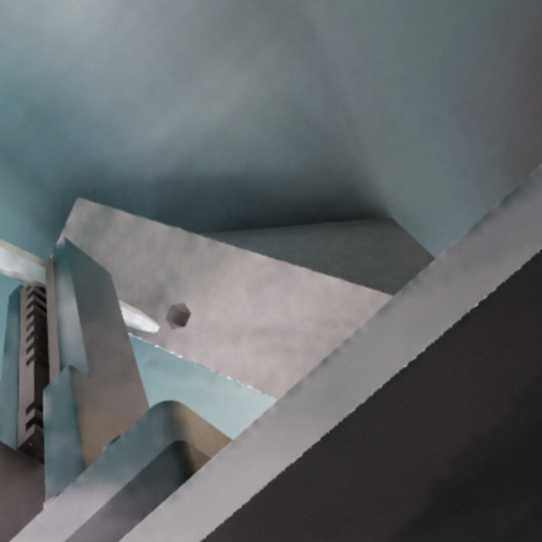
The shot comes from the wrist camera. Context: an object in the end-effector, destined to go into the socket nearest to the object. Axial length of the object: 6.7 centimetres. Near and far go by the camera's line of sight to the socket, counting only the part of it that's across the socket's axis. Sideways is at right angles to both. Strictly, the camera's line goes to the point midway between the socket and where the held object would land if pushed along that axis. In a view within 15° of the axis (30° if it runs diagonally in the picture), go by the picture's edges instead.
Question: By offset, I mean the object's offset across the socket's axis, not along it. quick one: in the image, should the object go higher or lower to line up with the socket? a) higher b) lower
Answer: a
